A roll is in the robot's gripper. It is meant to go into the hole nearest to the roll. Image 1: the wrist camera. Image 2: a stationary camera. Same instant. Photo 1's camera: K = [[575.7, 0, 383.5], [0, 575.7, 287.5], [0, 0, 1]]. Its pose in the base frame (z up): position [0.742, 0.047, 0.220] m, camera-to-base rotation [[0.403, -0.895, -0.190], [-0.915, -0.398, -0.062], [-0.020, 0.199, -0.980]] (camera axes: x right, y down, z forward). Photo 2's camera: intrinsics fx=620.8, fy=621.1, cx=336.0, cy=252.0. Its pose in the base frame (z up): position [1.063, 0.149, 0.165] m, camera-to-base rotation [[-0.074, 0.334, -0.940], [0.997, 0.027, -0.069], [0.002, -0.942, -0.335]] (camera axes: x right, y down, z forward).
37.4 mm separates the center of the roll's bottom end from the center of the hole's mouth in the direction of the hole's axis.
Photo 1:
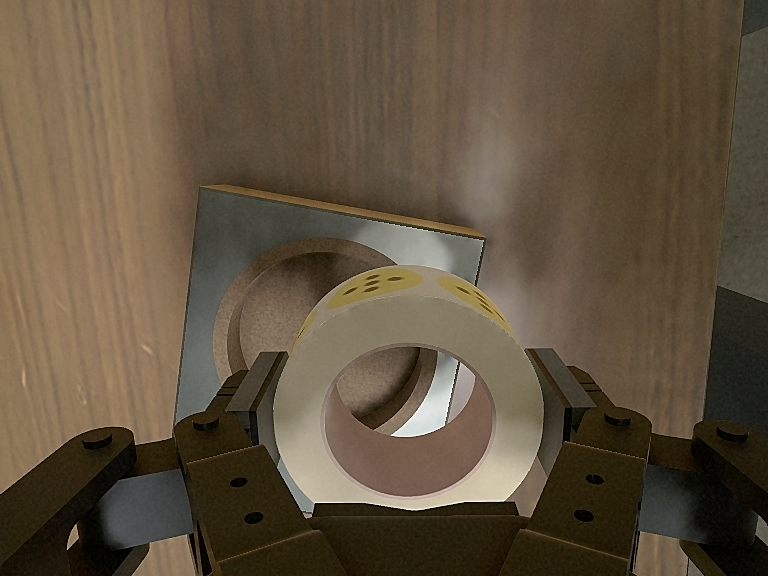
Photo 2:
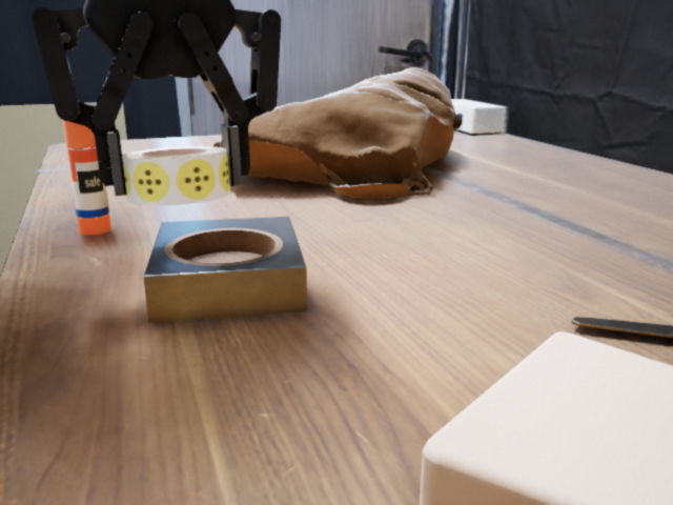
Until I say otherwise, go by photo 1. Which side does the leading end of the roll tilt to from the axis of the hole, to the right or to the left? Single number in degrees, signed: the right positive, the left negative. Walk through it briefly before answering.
Leading end at [405, 374]
20 mm back along its center line: [407, 409]
If it were straight, that would be at [406, 402]
The difference has a component of 2.0 px to the right
At about 4.08 px/mm, that's 2.0 / 4.08 = 0.5 mm
Its back end leans asin(0.5 / 20) = 1° that way, so its leading end points to the left
So: -1
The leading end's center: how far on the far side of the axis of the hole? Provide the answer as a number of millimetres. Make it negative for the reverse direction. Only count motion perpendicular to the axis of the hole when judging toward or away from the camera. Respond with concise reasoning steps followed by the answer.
Photo 1: leading end at [405, 374], hole at [325, 349]
Photo 2: leading end at [179, 196], hole at [224, 245]
Let g be the gap along the axis, d the offset away from photo 1's camera, and s the offset to the right in photo 1
s ≈ 25.7 mm
In photo 1 it looks -1.6 mm out along the axis: 0.32 g + 0.93 d - 0.19 s = -1.6
In photo 2 it looks 32.6 mm out along the axis: 0.95 g + 0.32 d + 0.01 s = 32.6
Solving: g = 37.2 mm, d = -9.3 mm
So: -9.3
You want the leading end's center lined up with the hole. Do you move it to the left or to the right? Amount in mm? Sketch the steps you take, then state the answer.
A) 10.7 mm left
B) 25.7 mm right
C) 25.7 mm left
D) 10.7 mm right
Leading end at [405, 374], hole at [325, 349]
Gap along the axis ≈ 37.4 mm
Pushed straight in, it lands at [403, 336]
Its miss has a component of 74.8 px to the right
Scale that way ≈ 2.91 px/mm
Offset = 74.8 / 2.91 = 25.7 mm
So: C
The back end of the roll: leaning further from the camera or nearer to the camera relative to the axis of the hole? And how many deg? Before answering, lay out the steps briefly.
If it were straight, the roll would be seen about 20° from end-on
It's seen about 25° from end-on
Its back end leans 25 - 20 = 5° further from the camera, so its leading end points nearer to the camera
So: 5 degrees further
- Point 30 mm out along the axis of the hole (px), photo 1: [312, 380]
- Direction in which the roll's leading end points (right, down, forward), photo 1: [0.01, -0.28, 0.96]
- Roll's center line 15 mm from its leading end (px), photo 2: [177, 172]
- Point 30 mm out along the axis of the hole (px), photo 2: [222, 201]
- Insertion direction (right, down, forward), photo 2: [0.00, 0.94, 0.34]
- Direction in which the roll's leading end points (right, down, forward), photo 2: [0.04, 0.96, 0.26]
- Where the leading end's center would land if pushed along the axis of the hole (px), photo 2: [184, 252]
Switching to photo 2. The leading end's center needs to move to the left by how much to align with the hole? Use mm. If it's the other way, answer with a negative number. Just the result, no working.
-26.3
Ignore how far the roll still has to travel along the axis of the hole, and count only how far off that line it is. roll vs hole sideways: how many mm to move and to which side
26.3 mm, right
